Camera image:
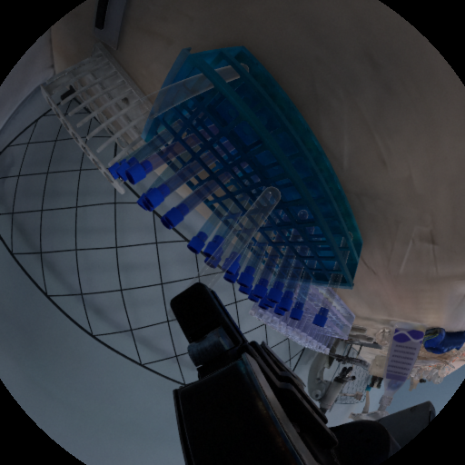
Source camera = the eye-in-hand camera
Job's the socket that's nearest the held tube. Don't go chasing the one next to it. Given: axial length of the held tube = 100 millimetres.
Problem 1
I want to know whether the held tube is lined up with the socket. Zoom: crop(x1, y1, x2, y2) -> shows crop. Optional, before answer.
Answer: crop(230, 130, 340, 240)
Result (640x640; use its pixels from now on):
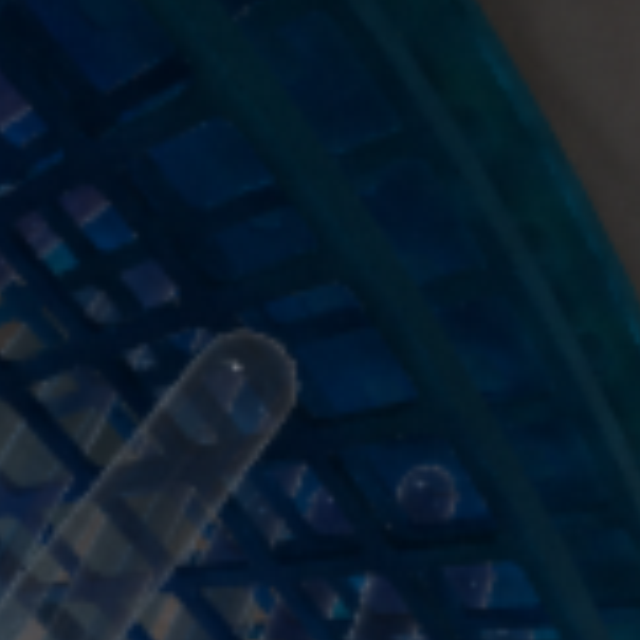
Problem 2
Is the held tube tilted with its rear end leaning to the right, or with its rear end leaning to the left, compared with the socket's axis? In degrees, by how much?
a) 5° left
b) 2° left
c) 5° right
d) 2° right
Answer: a
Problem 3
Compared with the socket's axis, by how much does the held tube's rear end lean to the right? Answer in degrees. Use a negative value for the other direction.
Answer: -5
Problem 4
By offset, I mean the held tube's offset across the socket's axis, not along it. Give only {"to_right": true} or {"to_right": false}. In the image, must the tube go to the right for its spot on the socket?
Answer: {"to_right": true}
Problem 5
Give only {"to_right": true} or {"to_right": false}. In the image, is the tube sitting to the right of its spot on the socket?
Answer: {"to_right": false}
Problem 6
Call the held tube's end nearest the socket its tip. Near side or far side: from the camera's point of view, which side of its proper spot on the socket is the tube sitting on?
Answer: Near side
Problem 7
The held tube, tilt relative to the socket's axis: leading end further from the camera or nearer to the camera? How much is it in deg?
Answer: Nearer, 10°
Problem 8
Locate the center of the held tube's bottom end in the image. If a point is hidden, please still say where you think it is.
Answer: (271, 348)
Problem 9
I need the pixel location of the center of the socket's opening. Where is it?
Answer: (324, 361)
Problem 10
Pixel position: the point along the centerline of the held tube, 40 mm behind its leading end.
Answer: (59, 622)
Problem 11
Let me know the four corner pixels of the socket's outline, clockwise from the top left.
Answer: (224, 318), (343, 280), (425, 407), (306, 431)
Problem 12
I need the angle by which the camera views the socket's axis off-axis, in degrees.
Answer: 46°
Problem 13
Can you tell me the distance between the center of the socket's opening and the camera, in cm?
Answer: 13.2 cm
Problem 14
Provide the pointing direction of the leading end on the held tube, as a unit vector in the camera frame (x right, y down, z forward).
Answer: [0.61, -0.76, 0.24]
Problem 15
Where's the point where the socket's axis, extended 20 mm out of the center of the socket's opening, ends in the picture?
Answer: (257, 478)
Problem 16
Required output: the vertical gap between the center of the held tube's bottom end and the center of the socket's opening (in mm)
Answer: 5.9 mm
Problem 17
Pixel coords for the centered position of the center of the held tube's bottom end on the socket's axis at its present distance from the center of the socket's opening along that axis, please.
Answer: (306, 393)
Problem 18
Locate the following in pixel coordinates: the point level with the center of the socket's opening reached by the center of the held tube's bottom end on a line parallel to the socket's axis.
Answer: (290, 317)
